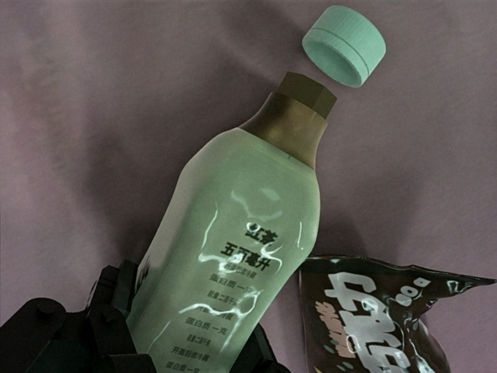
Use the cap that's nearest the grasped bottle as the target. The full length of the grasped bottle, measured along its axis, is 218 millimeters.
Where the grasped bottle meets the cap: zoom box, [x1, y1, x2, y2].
[190, 0, 460, 270]
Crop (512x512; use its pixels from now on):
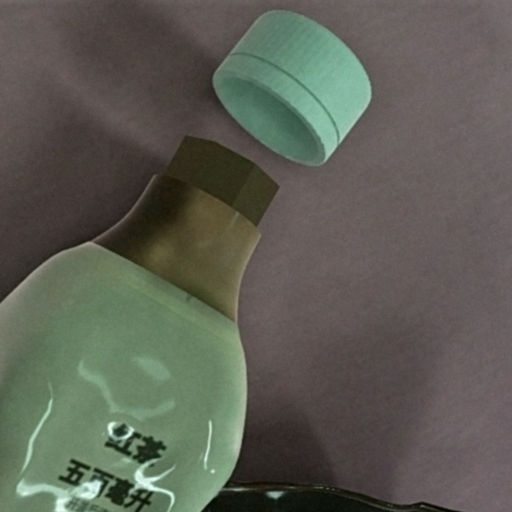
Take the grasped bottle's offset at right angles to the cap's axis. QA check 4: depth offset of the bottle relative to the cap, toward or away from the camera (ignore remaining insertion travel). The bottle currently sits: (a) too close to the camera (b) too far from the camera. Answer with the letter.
b
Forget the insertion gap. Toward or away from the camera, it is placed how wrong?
Too far away from the camera
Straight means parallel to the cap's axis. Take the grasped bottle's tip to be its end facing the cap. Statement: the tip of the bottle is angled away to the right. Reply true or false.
false
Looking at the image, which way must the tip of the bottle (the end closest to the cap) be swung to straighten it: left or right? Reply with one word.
right
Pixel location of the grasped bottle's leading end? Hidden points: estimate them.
x=230, y=166
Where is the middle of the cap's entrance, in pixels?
x=267, y=120
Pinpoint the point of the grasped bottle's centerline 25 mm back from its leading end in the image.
x=176, y=262
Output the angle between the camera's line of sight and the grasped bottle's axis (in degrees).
76°
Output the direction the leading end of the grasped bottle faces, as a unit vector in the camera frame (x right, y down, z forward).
[0.49, -0.87, -0.08]
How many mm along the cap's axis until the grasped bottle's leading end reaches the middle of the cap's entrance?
11.5 mm
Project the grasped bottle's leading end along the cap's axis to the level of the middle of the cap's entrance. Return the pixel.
x=262, y=125
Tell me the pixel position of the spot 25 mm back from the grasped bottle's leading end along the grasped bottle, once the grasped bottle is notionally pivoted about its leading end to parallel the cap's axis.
x=162, y=253
